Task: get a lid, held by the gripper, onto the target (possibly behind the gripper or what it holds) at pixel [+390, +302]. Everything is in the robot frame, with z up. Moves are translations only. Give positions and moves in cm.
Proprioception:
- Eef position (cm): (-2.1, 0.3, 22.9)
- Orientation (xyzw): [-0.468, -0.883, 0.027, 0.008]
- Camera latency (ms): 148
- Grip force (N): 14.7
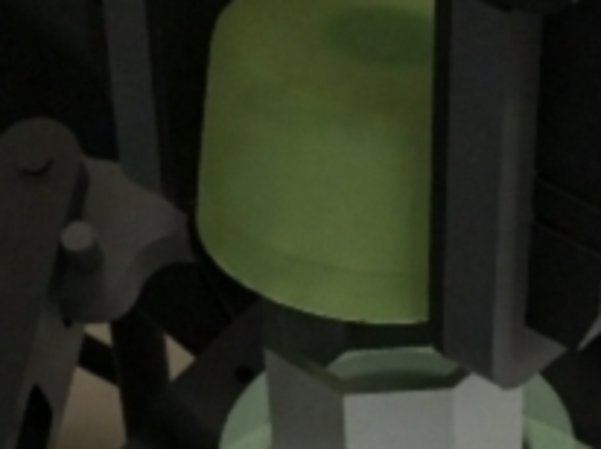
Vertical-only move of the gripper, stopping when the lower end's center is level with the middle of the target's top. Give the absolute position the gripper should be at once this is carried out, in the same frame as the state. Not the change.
(-2.1, 0.3, 22.2)
